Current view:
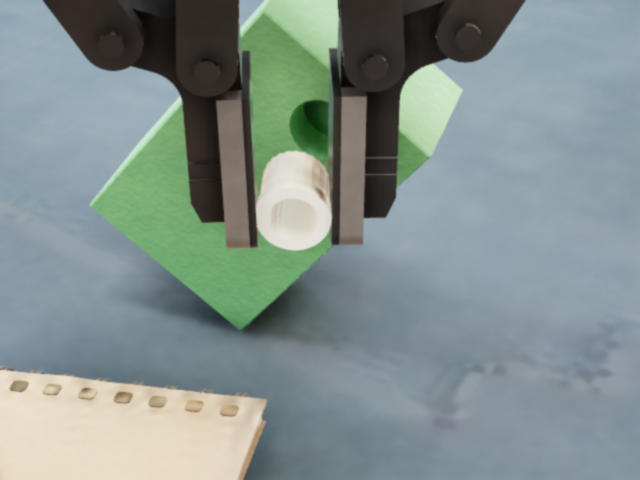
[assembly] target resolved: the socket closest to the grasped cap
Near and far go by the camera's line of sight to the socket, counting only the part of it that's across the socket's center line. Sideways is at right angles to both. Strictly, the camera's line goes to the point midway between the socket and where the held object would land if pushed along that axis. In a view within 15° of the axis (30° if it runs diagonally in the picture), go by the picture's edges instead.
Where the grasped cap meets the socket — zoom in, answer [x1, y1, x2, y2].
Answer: [180, 20, 400, 240]
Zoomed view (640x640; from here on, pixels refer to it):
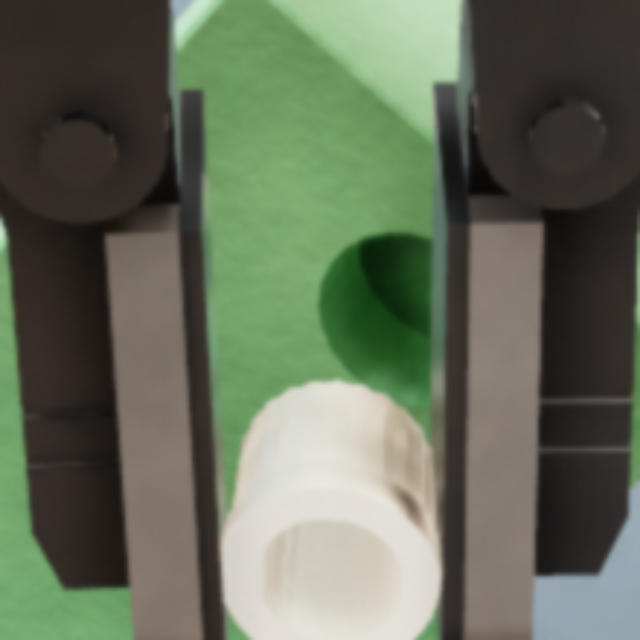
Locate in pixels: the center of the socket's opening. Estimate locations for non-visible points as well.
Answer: (413, 321)
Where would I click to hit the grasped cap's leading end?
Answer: (336, 450)
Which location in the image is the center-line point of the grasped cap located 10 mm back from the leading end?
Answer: (330, 521)
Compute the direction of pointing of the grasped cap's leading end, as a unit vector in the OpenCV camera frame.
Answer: [0.03, -0.56, 0.83]
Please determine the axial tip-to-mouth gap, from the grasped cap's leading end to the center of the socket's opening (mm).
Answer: 28.1
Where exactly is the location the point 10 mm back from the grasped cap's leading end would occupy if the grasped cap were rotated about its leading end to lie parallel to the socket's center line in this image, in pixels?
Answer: (295, 518)
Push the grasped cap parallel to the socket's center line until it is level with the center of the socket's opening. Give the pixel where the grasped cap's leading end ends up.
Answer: (443, 274)
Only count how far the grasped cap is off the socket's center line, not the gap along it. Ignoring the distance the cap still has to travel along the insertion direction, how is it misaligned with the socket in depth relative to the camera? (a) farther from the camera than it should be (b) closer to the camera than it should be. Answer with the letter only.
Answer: b
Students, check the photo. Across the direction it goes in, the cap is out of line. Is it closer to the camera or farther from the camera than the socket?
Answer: Closer
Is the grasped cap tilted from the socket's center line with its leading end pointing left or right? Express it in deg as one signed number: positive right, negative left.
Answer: -14
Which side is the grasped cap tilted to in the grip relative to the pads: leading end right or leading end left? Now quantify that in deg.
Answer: 4° right
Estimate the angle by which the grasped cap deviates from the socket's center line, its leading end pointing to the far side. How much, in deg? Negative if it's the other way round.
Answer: 7
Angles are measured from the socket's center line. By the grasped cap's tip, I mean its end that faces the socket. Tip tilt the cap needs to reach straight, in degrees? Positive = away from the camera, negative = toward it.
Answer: -7°
